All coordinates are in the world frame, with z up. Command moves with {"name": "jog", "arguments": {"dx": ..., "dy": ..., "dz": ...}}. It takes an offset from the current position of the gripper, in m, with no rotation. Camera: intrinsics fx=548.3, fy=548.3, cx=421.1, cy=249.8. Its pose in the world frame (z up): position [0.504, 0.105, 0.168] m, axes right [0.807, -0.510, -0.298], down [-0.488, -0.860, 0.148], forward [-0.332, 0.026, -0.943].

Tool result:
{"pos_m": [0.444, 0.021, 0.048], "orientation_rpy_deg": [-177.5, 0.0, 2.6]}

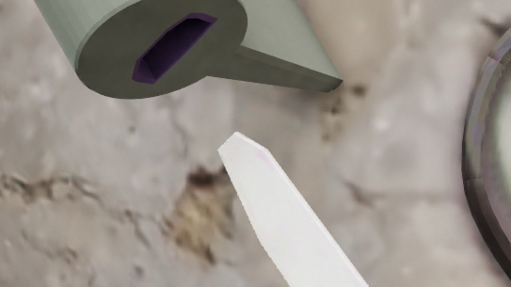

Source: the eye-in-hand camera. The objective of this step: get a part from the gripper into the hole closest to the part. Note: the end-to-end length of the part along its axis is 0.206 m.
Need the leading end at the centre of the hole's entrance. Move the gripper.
{"name": "jog", "arguments": {"dx": 0.005, "dy": 0.018, "dz": 0.011}}
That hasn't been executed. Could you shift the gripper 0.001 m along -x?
{"name": "jog", "arguments": {"dx": -0.001, "dy": 0.000, "dz": 0.000}}
